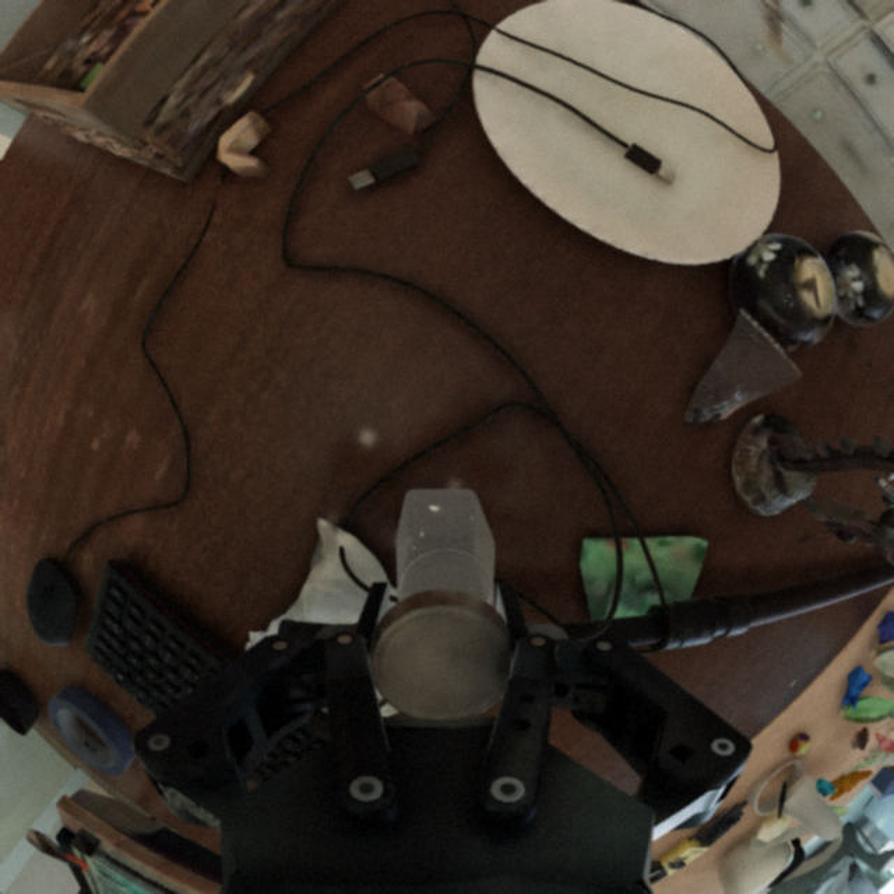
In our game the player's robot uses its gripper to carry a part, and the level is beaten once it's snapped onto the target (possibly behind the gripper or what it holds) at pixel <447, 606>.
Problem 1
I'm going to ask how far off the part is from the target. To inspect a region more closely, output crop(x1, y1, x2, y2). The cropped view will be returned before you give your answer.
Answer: crop(280, 470, 540, 730)
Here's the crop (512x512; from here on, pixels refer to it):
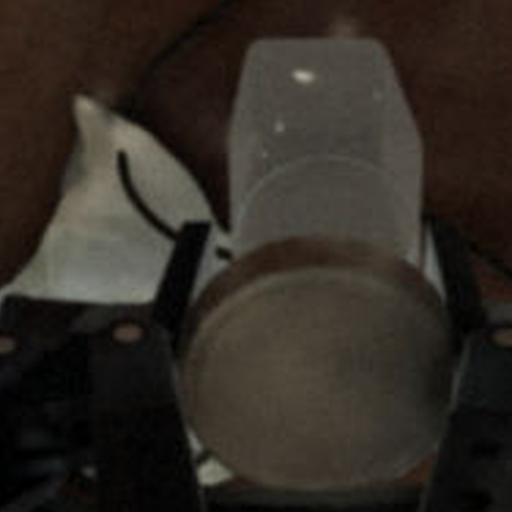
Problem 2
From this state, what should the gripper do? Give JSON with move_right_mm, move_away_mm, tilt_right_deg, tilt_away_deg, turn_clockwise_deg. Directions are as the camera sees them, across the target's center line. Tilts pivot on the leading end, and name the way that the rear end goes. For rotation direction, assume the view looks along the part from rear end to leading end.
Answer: {"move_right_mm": 2.1, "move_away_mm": -0.1, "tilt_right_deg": 0, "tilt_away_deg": 4, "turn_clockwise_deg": 0}
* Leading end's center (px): (319, 358)
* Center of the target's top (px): (328, 268)
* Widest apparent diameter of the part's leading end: 274 px
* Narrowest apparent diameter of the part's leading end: 229 px
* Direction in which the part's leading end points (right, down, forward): [-0.01, -0.07, 1.00]
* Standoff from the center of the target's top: 31 mm
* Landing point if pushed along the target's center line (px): (318, 268)
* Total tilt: 4°
